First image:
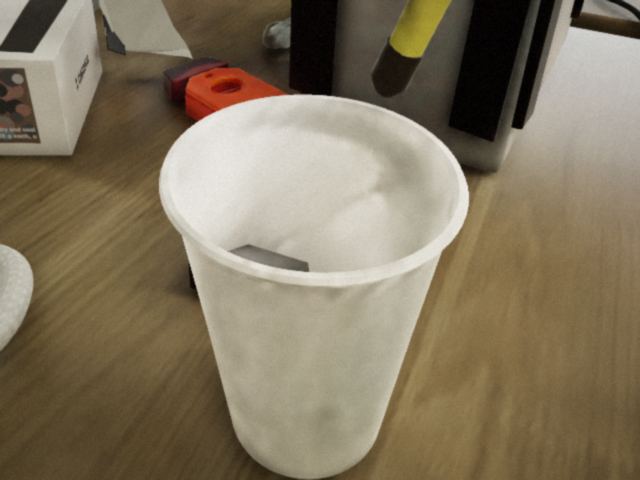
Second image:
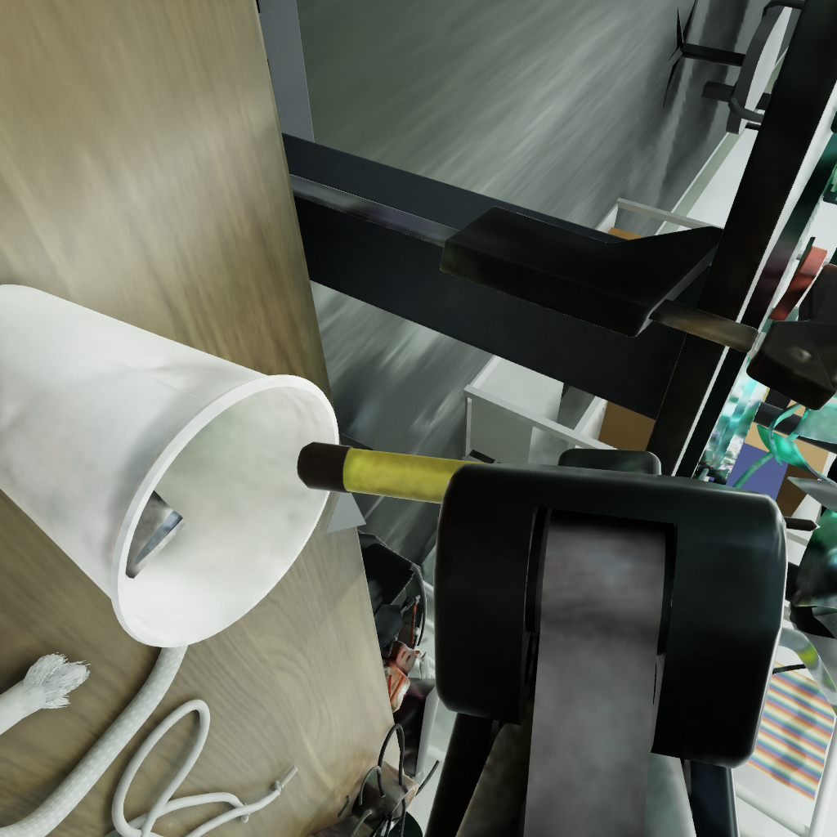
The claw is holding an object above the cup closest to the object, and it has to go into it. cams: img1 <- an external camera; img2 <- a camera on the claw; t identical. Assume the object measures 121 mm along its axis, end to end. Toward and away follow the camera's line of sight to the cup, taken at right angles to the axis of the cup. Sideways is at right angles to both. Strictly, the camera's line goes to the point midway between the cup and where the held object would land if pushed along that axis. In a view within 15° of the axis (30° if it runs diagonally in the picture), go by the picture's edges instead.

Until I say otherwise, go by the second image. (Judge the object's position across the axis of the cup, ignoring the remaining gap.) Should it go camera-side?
No.

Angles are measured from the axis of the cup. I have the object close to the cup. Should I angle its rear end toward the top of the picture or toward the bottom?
Bottom

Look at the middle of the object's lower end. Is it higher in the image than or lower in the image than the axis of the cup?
higher

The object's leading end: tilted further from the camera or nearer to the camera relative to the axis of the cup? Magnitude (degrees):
2.6° nearer

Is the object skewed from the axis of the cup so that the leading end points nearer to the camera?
yes

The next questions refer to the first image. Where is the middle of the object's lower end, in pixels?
(384, 89)

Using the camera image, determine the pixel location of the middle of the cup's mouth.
(312, 171)

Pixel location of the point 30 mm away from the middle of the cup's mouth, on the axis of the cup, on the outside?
(318, 71)

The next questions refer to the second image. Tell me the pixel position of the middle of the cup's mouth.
(245, 515)

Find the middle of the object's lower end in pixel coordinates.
(303, 465)

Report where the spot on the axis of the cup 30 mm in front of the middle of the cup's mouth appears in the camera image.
(326, 564)

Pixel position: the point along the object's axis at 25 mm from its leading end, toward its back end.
(393, 478)

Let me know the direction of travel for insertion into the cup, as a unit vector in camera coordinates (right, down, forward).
[-0.84, -0.39, 0.37]

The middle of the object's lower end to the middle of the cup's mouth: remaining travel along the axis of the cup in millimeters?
17.6 mm

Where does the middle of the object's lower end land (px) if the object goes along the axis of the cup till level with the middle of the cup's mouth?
(253, 438)

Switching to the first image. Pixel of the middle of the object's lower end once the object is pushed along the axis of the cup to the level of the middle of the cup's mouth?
(378, 142)
